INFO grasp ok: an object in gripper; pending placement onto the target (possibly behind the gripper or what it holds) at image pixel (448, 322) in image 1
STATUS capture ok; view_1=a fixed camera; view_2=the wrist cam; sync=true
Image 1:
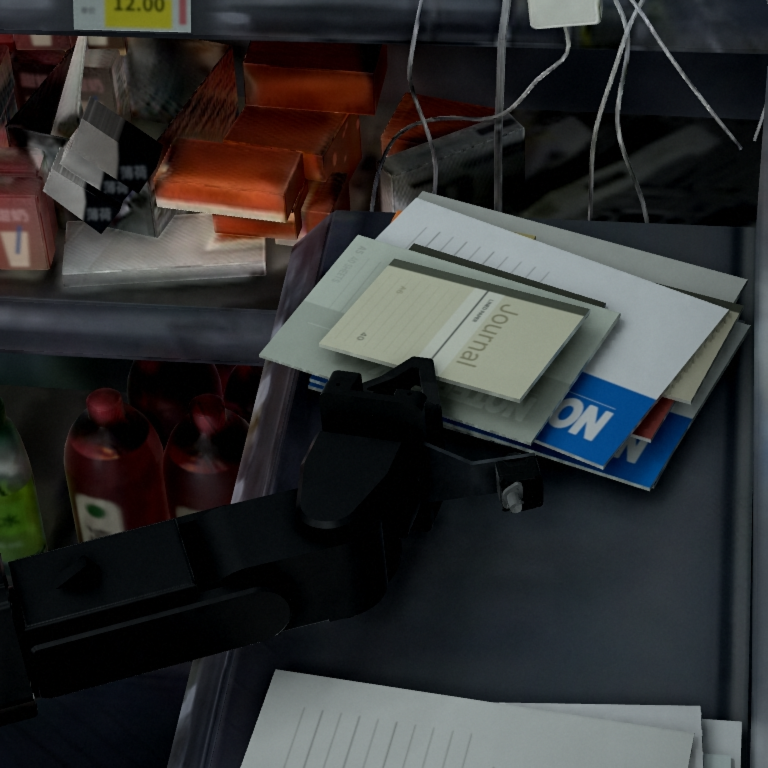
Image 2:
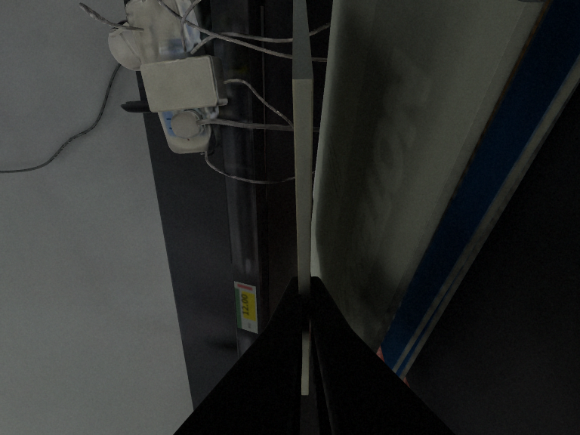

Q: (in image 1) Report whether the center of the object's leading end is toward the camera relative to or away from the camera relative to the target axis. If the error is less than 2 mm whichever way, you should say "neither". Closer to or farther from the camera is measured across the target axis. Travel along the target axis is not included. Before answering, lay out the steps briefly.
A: Image 1: leading end at (455, 330), target at (448, 322)
Image 2: leading end at (306, 207), target at (329, 206)
Let g be the gap along the axis, d the offset away from image 1's camera, and s the offset to the right in image 1
s ≈ 4.6 mm
In image 1 it looks -5.0 mm out along the axis: 0.76 g + 0.65 d = -5.0
In image 2 it looks 9.7 mm out along the axis: 0.99 g + 0.16 d - 0.03 s = 9.7
Solving: g = 13.8 mm, d = -23.8 mm
Final answer: toward
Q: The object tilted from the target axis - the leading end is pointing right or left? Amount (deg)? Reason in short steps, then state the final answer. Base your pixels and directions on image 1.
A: Leading end at (455, 330)
10 mm back along its center line: (454, 317)
If it were straight, that would be at (454, 318)
The difference has a component of 0.5 px left
At about 1.54 px/mm, that's 0.5 / 1.54 = 0.3 mm
Its rear end leans asin(0.3 / 10) = 2° that way, so its leading end points right
Final answer: right, 2 degrees
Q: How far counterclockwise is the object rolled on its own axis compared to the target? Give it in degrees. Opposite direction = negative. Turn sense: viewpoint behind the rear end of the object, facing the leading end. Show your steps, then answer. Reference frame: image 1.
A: Across its leading end, its midline runs from (358, 303) to (555, 357)
Matched to the target, that would run from (357, 304) to (556, 356)
So it's rolled about 1° clockwise
Final answer: -1
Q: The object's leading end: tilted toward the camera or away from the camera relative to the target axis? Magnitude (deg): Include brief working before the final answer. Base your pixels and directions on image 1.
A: Leading end at (455, 330)
10 mm back along its center line: (454, 317)
If it were straight, that would be at (454, 318)
The difference has a component of 0.7 px away from the camera
At about 1.0 px/mm, that's 0.7 / 1.0 = 0.7 mm
Its rear end leans asin(0.7 / 10) = 4° that way, so its leading end points toward the camera
Final answer: toward, 4 degrees
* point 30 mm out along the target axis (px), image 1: (446, 287)
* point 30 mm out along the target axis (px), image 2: (270, 206)
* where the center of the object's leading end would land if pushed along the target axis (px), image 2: (338, 207)
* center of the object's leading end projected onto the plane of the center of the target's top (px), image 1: (455, 345)
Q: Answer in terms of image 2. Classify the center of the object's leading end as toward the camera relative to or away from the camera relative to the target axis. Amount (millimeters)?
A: toward, 24.1 mm
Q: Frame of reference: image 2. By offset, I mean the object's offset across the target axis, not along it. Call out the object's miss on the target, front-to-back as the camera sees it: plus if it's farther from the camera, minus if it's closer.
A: -24.1 mm
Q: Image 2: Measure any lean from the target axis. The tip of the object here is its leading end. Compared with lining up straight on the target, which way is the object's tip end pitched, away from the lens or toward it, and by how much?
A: Toward the lens, 4°
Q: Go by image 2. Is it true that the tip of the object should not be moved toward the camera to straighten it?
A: Yes
